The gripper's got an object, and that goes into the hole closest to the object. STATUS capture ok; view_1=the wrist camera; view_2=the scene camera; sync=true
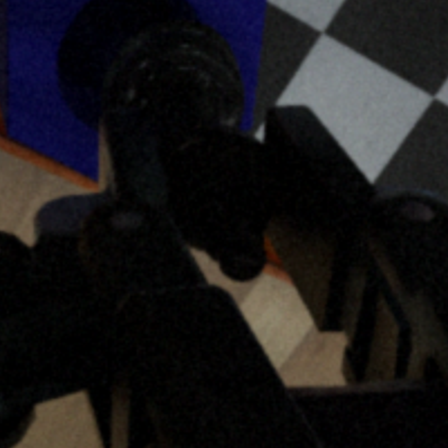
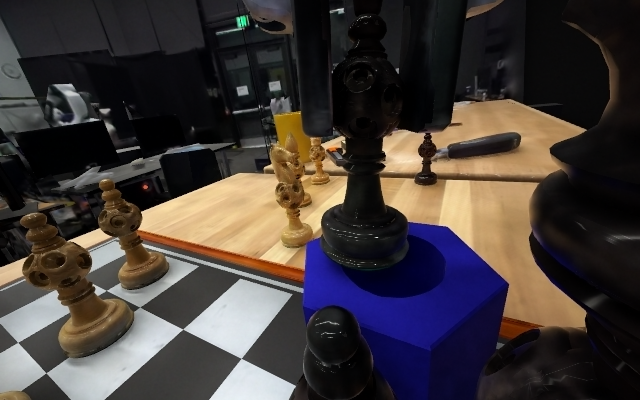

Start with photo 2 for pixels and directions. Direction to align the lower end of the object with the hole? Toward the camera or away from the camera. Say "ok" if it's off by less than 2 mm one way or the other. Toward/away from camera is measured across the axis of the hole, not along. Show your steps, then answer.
Photo 2: leading end at [361, 243], hole at [388, 258]
Photo 1: leading end at [173, 90], hole at [136, 62]
Let g be the gap along the axis, d the offset away from photo 2's camera, and s the offset to the right in photo 2
s ≈ -8.3 mm
In photo 2 it looks 4.3 mm out along the axis: 0.82 g + 0.58 d + 0.04 s = 4.3
In photo 1 it looks 3.0 mm across the axis (right is positive): -0.74 d - 0.68 s = 3.0
Solving: g = 3.1 mm, d = 3.6 mm
Answer: Toward
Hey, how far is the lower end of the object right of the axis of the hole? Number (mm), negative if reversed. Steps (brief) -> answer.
Leading end at [361, 243], hole at [388, 258]
Gap along the axis ≈ 3.1 mm
Pushed straight in, it lands at [361, 251]
Its miss has a component of 26.4 px left
Scale that way ≈ 3.18 px/mm
Offset = 26.4 / 3.18 = 8.3 mm
Answer: -8.3
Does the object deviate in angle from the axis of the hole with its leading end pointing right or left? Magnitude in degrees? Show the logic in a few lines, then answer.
Leading end at [361, 243]
50 mm back along its center line: [367, 73]
If it were straight, that would be at [349, 73]
The difference has a component of 17.0 px right
At about 3.98 px/mm, that's 17.0 / 3.98 = 4.3 mm
Its back end leans asin(4.3 / 50) = 5° that way, so its leading end points left
Answer: 5° left
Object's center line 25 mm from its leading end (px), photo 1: [194, 141]
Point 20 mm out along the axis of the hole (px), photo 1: [158, 95]
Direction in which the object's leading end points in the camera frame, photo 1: [-0.05, -0.48, 0.88]
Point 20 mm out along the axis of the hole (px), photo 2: [387, 198]
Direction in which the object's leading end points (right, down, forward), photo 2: [0.02, 0.94, 0.33]
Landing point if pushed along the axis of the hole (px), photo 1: [170, 85]
